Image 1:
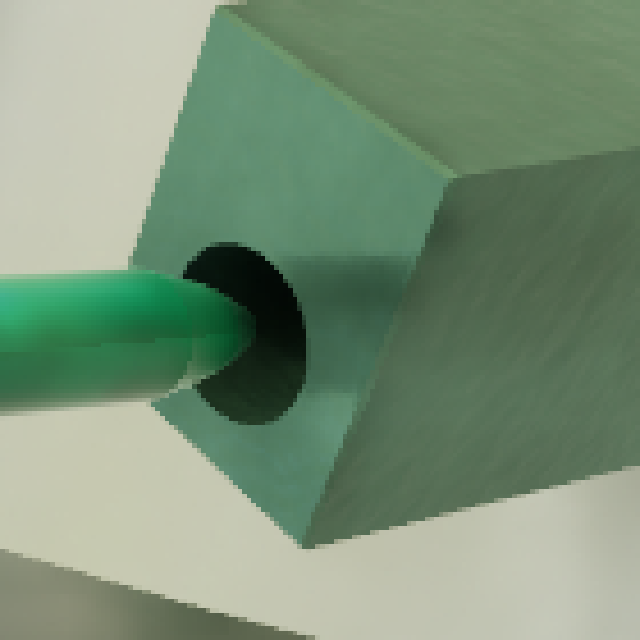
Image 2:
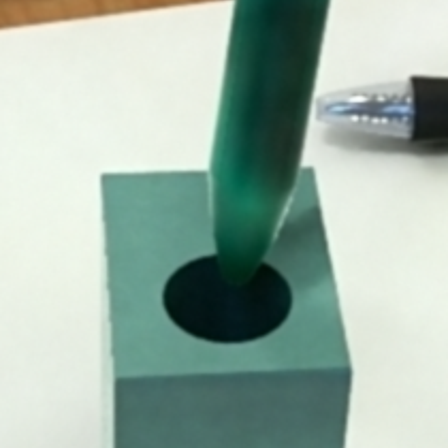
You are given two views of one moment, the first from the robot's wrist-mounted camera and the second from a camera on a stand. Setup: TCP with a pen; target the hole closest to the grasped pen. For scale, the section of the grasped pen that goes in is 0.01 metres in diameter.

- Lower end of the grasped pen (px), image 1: x=241, y=326
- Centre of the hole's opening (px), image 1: x=238, y=334
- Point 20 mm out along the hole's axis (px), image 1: x=38, y=372
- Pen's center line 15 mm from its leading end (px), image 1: x=123, y=335
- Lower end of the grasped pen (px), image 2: x=235, y=279
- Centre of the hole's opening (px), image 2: x=227, y=297
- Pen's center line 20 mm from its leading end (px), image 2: x=262, y=119
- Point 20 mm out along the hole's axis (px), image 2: x=234, y=158
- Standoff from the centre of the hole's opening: 1 mm
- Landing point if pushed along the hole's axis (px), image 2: x=235, y=287
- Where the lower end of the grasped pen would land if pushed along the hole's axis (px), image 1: x=252, y=324
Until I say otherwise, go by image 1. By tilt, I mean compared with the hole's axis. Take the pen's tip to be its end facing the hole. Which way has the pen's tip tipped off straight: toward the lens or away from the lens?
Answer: Away from the lens, by 13.4°.
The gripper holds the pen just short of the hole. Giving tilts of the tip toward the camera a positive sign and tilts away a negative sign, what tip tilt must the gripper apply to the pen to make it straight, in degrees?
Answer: +13.4°
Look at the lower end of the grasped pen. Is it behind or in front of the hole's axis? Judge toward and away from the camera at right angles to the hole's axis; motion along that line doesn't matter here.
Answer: In front
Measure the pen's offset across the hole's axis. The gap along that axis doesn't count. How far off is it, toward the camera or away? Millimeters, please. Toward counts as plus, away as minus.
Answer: +2 mm
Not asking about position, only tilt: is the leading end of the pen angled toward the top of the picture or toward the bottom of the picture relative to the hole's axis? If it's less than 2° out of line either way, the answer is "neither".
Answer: Down
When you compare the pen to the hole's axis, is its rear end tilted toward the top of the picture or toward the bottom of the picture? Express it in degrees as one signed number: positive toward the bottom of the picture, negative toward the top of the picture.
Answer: -3.6
